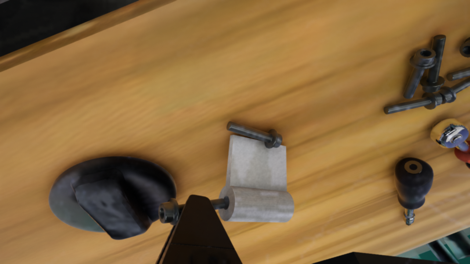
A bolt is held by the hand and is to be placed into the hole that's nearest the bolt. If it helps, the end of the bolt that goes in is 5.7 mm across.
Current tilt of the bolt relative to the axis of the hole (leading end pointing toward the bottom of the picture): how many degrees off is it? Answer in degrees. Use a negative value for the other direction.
-10
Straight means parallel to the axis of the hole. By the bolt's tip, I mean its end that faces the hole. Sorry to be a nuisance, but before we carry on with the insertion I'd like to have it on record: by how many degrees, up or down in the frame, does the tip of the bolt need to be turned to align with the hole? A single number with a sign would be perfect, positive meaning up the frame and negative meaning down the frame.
-10°
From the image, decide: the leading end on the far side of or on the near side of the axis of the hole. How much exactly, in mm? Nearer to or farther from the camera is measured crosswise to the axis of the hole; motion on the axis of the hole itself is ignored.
near side, 0.1 mm
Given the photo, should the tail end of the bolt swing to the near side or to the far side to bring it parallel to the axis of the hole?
far side
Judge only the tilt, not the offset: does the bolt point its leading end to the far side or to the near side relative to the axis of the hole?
far side
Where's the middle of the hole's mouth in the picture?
[226, 202]
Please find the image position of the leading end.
[222, 203]
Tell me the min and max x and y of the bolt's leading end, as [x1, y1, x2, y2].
[220, 198, 225, 208]
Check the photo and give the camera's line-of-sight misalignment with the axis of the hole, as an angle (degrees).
61 degrees
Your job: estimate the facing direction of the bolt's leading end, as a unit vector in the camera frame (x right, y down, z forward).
[0.78, 0.04, 0.62]
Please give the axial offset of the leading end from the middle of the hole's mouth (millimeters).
2.1 mm
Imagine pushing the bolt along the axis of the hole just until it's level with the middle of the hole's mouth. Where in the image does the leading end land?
[226, 203]
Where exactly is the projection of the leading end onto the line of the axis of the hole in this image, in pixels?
[222, 202]
